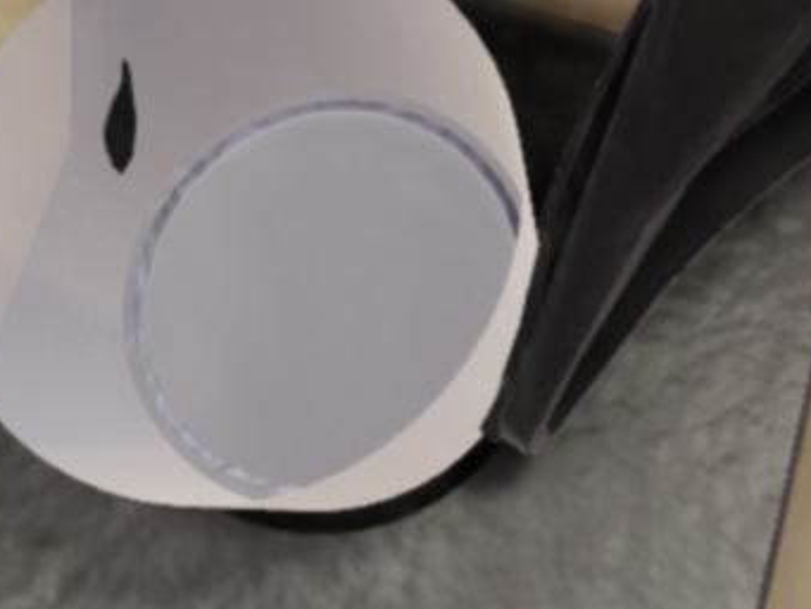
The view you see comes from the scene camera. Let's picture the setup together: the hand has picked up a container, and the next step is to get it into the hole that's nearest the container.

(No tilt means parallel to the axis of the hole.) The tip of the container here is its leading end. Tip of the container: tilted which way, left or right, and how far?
14° to the right

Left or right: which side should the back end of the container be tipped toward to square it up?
Right

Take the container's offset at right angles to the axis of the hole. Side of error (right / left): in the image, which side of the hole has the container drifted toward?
Right

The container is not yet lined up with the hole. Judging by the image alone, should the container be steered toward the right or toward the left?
Toward the left
